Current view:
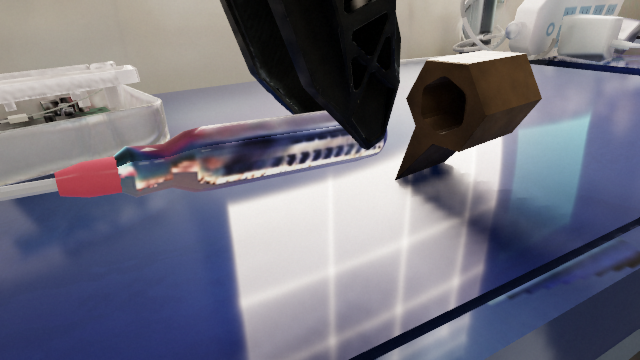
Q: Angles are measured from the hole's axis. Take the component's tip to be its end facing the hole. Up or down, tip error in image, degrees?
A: Down 4°

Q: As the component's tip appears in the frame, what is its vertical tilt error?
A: Tip tilted down

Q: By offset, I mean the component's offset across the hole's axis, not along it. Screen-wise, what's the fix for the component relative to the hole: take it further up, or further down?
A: Take it further up on the screen.

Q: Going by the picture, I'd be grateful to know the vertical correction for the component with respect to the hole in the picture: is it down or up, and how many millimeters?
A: Up, 3 mm

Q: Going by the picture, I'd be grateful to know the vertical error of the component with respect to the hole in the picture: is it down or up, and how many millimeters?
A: Down, 3 mm
